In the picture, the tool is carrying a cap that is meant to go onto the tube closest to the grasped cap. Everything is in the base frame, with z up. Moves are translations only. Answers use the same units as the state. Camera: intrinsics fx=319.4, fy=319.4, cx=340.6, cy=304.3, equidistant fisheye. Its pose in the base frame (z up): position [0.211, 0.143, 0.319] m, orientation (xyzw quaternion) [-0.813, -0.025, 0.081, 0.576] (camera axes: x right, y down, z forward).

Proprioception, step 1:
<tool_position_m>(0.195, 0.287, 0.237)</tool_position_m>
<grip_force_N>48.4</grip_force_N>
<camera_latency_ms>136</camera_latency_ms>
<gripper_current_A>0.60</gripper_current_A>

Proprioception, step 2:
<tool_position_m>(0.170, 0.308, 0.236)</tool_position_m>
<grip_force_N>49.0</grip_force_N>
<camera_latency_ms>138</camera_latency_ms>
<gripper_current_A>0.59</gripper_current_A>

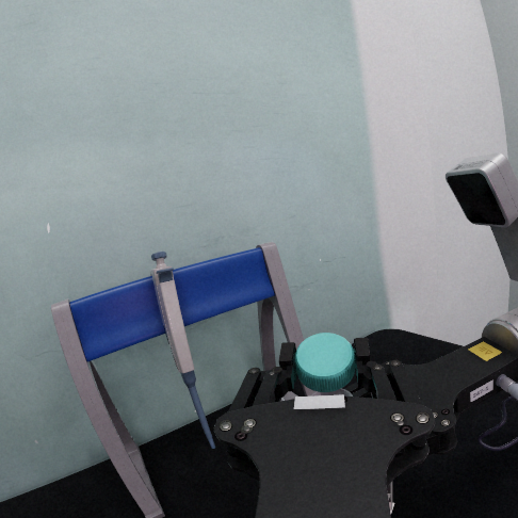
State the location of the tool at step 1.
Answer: (0.195, 0.287, 0.237)
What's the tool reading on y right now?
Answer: 0.308 m
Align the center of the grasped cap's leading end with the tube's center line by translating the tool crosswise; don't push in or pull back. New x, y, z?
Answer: (0.171, 0.303, 0.236)
